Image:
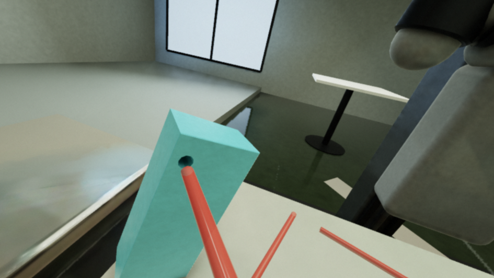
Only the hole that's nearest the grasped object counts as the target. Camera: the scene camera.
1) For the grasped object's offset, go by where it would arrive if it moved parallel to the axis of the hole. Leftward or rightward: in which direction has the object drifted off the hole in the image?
Leftward
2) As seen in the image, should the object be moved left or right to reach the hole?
Right
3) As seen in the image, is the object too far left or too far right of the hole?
Too far left
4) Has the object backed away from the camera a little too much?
Yes
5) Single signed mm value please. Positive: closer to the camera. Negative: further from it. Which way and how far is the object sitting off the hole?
-2
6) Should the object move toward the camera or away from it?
toward
